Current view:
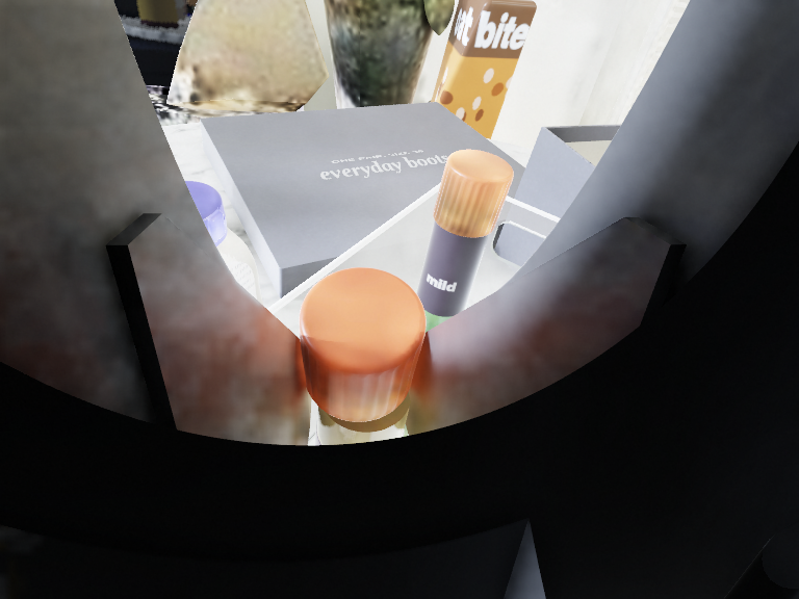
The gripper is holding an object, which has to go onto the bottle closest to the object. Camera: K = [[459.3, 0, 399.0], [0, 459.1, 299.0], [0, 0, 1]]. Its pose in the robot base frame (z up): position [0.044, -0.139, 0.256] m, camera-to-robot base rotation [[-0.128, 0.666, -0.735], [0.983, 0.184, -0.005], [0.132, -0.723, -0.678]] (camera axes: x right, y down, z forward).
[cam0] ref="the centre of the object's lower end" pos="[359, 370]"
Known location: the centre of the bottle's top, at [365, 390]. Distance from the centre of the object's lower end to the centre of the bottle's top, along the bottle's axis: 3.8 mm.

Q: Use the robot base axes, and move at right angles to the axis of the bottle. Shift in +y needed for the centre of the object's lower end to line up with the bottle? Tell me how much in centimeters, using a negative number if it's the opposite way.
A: 0.2
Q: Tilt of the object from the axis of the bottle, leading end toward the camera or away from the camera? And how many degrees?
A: 10° away
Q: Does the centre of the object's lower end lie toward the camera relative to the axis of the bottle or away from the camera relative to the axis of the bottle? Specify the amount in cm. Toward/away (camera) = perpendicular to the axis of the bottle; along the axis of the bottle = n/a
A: 0.2 cm away
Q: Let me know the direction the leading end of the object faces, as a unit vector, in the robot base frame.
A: [-0.17, -0.01, -0.98]
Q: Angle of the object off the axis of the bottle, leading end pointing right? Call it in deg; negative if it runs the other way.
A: 0
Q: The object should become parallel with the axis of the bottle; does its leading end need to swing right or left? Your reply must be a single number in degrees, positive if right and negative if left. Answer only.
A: 0
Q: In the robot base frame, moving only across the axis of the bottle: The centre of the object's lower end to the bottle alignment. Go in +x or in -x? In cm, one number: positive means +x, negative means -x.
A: 0.2
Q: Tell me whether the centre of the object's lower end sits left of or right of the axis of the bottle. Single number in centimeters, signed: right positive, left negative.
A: -0.2
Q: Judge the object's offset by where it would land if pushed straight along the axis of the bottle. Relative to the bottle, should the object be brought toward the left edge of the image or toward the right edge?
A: It should be brought toward the right edge.
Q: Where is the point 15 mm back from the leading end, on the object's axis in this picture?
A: [362, 333]
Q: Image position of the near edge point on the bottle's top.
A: [360, 432]
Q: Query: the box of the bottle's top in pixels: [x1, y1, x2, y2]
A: [319, 354, 411, 431]
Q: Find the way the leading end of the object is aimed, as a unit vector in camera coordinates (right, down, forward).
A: [-0.11, 0.59, 0.80]
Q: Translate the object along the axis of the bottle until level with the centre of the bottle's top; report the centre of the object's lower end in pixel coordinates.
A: [357, 380]
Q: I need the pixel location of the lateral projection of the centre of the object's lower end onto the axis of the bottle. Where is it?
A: [367, 380]
